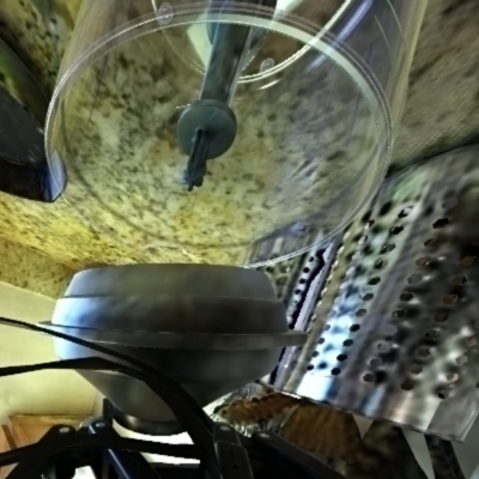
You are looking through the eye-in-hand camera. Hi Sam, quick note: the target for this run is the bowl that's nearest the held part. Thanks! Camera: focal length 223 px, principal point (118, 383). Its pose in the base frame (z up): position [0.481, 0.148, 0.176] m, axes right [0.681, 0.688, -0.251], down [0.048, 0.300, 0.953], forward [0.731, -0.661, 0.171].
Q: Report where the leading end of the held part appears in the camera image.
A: (164, 281)
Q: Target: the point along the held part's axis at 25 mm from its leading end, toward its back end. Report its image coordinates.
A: (160, 325)
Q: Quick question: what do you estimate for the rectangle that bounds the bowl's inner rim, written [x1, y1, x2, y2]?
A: [52, 19, 379, 267]
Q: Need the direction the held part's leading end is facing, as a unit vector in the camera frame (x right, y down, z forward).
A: [0.03, -0.95, -0.31]
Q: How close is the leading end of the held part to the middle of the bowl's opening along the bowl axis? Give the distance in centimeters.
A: 3.0 cm
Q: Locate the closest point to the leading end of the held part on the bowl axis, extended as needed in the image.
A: (168, 274)
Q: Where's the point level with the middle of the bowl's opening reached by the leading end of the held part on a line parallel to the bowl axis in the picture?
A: (180, 224)
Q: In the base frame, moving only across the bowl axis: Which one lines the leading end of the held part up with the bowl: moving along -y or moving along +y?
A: +y
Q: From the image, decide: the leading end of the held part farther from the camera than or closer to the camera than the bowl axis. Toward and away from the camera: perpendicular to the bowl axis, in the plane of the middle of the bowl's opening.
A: Farther
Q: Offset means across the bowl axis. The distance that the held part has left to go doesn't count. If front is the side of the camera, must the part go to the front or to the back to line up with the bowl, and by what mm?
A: To the front, 12 mm.
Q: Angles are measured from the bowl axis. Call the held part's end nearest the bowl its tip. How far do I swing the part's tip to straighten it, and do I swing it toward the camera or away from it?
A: 9.3°, away from the camera
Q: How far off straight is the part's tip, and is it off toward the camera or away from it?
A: 9.3°, toward the camera
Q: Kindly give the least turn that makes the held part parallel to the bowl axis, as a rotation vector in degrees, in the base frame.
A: [4, -14, 0]
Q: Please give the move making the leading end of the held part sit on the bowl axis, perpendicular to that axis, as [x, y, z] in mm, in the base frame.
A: [-9.2, 8.2, 0.0]
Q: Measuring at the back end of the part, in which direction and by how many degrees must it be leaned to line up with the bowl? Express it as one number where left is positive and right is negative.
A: +11.6°
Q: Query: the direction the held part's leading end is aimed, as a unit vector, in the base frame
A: [-0.25, -0.06, -0.97]
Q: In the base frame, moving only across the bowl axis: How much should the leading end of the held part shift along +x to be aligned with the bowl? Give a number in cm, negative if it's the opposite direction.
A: -0.9
